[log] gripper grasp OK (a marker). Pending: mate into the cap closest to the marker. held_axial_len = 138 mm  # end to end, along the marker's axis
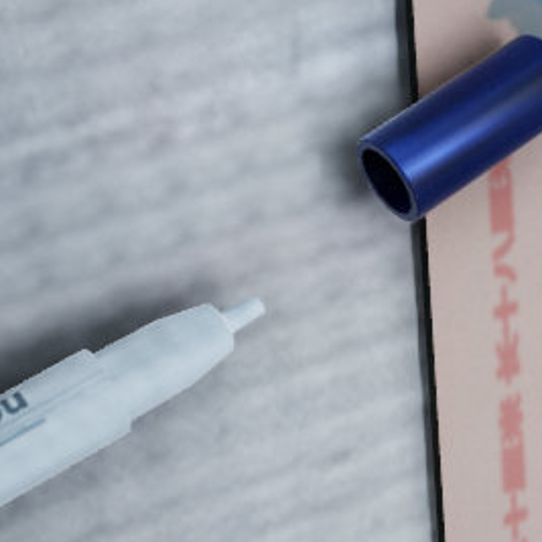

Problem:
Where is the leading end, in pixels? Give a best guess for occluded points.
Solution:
(259, 304)
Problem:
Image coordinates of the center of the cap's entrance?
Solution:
(386, 181)
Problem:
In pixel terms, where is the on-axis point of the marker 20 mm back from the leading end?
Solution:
(145, 368)
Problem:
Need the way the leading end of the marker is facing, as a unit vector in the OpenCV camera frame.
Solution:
[0.86, -0.47, 0.21]
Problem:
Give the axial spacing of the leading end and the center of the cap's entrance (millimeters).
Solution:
26
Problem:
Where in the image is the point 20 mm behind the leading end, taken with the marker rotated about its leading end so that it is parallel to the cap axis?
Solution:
(149, 379)
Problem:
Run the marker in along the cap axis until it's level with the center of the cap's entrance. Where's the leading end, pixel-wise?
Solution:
(398, 209)
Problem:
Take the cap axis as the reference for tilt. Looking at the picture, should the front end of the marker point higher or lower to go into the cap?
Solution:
higher
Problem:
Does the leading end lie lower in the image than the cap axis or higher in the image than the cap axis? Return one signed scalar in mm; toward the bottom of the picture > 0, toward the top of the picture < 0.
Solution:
5
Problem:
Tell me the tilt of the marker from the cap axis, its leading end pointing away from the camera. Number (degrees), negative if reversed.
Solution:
4
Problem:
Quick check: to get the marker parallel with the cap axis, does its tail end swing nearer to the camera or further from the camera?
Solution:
Further
